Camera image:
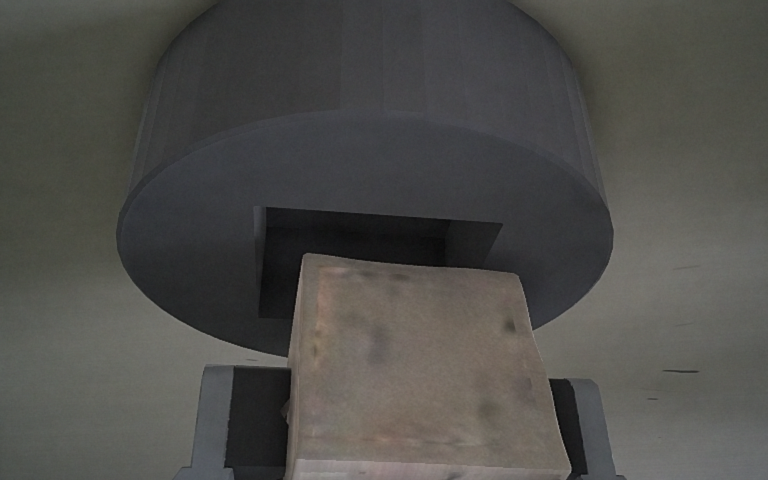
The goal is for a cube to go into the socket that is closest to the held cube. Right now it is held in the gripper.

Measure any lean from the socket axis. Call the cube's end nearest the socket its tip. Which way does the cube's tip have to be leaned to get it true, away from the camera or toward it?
Toward
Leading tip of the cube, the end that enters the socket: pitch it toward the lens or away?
Toward the lens
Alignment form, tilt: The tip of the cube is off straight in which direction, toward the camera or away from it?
The tip is off straight by 15° away from the camera.
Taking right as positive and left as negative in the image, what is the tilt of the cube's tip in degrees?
-3°
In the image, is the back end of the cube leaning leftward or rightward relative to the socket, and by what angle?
Rightward, 3°
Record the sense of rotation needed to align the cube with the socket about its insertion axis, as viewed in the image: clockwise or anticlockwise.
anticlockwise
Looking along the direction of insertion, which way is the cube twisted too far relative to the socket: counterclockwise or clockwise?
clockwise
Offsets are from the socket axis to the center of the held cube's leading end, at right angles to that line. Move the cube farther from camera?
No
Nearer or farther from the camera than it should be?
farther
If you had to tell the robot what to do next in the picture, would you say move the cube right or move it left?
I'd say move it left.
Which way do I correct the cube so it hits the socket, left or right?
left
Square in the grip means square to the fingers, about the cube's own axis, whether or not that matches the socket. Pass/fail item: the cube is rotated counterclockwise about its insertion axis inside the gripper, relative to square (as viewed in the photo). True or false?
False
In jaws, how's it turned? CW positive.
+2°
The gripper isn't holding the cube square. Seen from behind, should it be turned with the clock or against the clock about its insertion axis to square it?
It should be turned against the clock.
